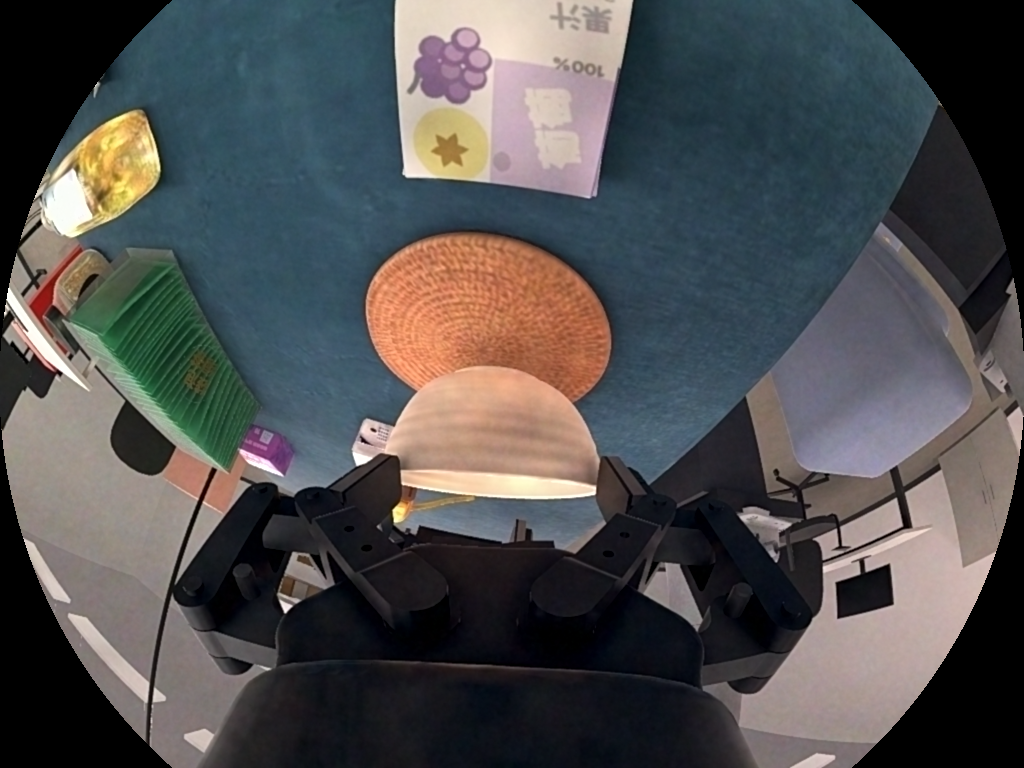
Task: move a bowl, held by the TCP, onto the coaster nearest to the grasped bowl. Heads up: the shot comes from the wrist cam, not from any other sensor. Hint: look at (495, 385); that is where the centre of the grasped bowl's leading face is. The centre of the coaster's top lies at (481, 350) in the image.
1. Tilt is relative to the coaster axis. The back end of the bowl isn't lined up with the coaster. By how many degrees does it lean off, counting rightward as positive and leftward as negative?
+6.9°

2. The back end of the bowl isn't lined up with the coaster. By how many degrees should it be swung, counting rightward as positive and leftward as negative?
-6.9°

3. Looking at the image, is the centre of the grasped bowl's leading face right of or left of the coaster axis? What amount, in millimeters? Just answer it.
Right, 13 mm

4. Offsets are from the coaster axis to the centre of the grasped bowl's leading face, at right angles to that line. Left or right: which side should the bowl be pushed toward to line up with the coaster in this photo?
left

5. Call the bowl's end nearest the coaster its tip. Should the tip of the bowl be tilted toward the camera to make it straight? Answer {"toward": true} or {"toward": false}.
{"toward": false}

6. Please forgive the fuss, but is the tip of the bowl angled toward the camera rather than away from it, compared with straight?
Yes

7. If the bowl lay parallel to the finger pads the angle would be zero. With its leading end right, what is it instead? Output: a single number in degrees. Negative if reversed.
2.3

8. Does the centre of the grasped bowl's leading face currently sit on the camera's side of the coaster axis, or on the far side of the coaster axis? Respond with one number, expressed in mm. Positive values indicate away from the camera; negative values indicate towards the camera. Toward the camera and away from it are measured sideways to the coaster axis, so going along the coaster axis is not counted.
-4

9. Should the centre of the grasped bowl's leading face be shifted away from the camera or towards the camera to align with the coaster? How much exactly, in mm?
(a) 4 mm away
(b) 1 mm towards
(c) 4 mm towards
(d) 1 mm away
a

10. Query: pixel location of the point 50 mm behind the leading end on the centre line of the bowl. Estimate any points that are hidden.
(487, 474)

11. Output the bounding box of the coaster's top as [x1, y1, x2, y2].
[366, 240, 608, 418]

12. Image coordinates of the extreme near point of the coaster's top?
(504, 244)

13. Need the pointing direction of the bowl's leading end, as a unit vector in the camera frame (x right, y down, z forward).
[0.07, -0.92, 0.39]

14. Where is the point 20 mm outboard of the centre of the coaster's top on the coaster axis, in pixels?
(474, 376)

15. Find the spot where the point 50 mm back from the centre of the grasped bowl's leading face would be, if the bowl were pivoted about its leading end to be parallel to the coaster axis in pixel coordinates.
(477, 467)

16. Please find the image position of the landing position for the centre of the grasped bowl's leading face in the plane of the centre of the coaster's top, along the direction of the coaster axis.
(502, 351)
